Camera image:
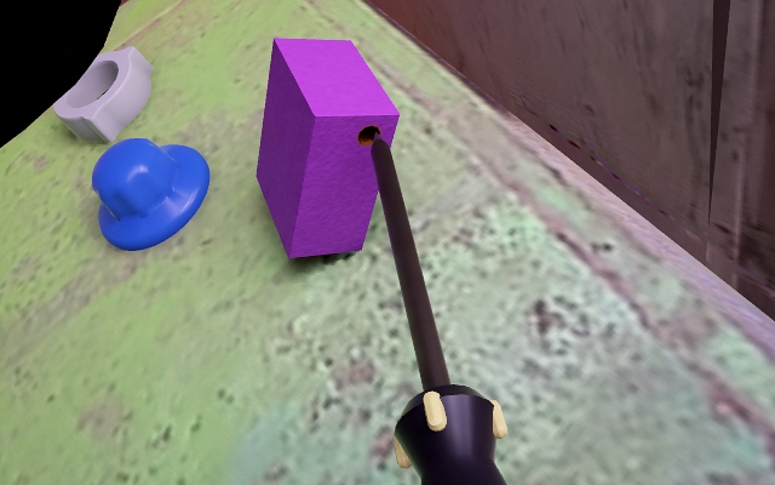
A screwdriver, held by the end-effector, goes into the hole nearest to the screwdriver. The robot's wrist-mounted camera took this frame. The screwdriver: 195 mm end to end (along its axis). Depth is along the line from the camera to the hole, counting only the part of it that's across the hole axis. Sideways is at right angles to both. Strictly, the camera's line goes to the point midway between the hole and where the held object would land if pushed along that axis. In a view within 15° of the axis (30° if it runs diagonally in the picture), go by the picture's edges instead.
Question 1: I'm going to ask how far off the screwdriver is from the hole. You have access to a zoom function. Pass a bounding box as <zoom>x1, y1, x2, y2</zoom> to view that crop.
<zoom>340, 70, 470, 200</zoom>
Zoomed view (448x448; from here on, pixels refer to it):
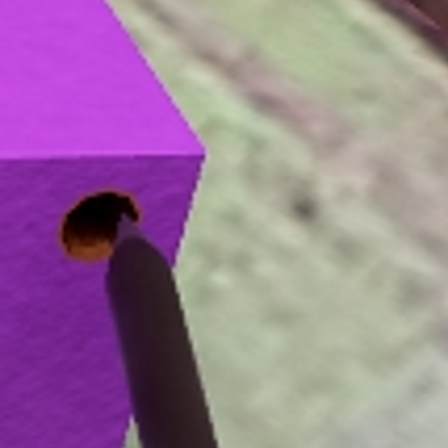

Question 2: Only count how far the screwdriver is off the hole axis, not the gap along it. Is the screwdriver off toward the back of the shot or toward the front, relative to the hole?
Toward the front

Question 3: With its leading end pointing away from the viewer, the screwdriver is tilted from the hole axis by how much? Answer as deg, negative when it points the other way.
8

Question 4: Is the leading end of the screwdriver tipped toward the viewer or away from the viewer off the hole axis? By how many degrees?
Away, 8 deg

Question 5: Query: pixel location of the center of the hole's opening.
(99, 225)

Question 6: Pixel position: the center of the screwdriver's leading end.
(122, 210)

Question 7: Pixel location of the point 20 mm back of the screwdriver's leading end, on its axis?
(155, 350)

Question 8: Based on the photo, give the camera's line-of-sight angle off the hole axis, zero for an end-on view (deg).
42 deg

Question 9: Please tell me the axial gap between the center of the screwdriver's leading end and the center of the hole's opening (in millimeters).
3.7 mm

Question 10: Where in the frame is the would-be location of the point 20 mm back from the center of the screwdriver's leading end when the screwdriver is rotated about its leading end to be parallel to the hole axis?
(208, 351)

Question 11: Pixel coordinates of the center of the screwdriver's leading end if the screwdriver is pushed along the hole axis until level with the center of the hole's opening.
(107, 185)

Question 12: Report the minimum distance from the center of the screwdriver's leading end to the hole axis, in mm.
4.3 mm
